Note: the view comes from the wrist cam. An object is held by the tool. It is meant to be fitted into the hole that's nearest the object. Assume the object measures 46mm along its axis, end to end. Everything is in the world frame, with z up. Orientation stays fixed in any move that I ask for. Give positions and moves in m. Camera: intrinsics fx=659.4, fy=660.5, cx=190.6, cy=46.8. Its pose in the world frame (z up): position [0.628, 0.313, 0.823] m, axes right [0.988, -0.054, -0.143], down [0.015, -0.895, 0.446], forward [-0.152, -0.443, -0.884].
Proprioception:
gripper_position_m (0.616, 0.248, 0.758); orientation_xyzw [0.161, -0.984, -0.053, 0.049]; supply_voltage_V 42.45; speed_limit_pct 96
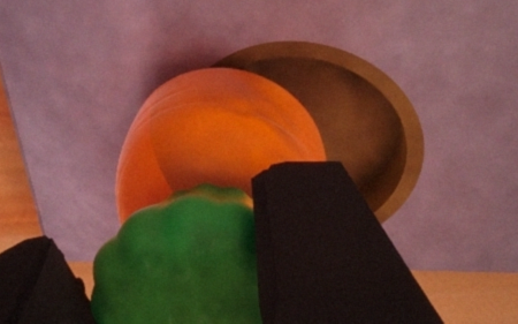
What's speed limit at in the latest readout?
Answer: 96%

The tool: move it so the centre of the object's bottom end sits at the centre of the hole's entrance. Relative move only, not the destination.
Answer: (0.013, -0.002, -0.006)

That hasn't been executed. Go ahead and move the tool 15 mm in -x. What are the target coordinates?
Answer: (0.601, 0.248, 0.758)
